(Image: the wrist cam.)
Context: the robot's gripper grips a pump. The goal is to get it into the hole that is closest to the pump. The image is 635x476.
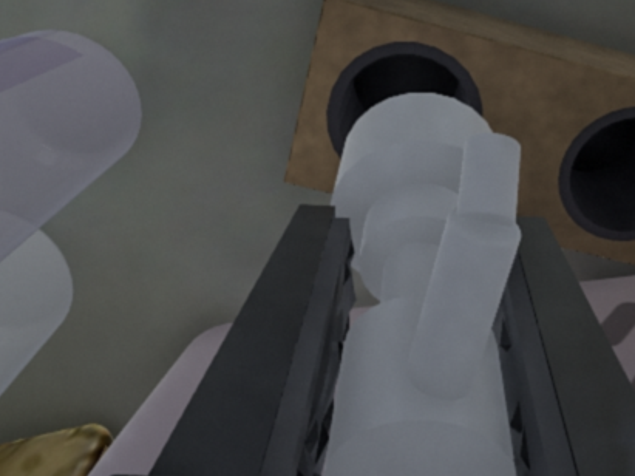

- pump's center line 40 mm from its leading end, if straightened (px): [428, 338]
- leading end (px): [421, 163]
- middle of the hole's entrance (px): [404, 119]
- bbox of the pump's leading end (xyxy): [342, 90, 499, 228]
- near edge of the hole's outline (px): [404, 53]

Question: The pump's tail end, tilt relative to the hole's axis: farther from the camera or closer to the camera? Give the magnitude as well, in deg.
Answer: farther, 5 degrees

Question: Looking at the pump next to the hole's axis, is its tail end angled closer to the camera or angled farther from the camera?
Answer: farther
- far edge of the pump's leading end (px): [420, 228]
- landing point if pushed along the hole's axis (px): [419, 109]
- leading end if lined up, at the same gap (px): [403, 174]
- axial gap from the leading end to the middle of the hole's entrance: 26 mm
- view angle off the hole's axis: 20 degrees

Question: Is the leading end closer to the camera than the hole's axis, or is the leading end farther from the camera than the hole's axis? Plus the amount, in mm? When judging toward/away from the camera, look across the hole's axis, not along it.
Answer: closer, 2 mm

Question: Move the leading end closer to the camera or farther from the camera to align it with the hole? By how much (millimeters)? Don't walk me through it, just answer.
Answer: farther, 2 mm
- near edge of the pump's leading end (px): [421, 89]

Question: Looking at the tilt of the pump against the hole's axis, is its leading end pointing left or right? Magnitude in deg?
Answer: 0 degrees
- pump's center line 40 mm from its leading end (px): [425, 365]
